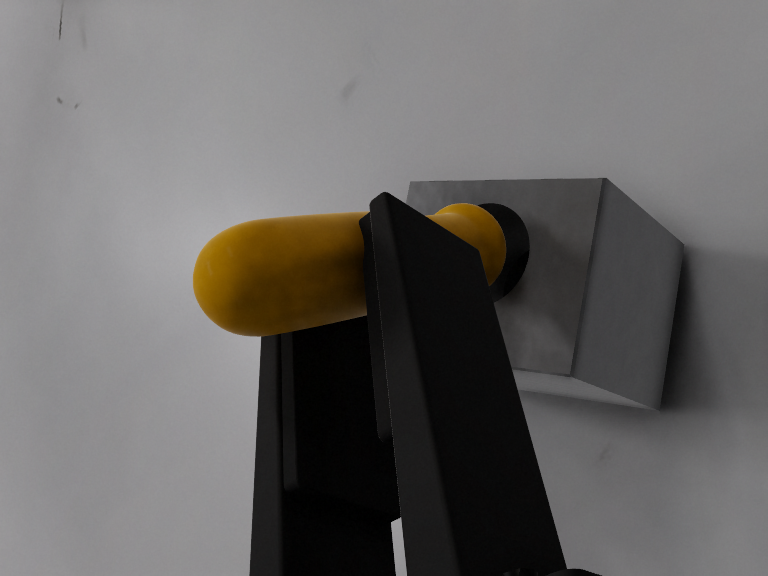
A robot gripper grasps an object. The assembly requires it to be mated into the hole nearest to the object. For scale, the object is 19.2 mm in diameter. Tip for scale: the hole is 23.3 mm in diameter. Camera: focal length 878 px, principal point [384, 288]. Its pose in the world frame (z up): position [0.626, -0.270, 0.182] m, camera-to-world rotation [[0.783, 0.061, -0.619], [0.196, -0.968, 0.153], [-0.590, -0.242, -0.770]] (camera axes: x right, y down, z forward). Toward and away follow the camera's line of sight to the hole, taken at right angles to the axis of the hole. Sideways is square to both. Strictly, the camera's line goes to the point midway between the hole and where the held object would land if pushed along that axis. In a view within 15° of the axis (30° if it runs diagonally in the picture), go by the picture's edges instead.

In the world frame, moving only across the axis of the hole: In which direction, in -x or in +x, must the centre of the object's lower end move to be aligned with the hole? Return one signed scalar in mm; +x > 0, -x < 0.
0
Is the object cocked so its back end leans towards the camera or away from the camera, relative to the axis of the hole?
Towards
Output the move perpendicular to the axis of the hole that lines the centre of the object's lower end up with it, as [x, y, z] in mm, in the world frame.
[0.2, 0.2, 0.0]
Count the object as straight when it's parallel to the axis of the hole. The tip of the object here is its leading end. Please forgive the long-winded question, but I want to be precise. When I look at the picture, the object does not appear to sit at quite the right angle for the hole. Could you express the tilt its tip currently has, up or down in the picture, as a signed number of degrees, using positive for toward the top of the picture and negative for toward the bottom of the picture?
+16°
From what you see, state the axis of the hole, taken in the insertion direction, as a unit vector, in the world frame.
[0.00, 0.00, -1.00]
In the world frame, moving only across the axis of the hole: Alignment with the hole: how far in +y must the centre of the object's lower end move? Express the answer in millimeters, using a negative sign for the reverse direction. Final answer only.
0
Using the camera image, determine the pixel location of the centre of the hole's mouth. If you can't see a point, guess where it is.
[481, 254]
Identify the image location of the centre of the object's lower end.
[467, 248]
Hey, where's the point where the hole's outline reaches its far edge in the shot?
[443, 234]
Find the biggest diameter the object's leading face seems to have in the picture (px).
91
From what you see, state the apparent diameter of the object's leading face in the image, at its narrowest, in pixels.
80
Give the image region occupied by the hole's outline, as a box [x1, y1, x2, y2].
[435, 203, 529, 307]
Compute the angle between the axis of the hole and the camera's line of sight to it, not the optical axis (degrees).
35
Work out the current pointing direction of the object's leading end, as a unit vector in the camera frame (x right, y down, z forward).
[0.55, -0.10, 0.83]
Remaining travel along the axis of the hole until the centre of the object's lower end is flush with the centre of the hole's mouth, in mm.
5 mm
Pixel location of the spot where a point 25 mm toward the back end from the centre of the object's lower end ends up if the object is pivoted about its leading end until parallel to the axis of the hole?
[399, 212]
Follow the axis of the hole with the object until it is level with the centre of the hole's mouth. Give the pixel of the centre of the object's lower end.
[480, 255]
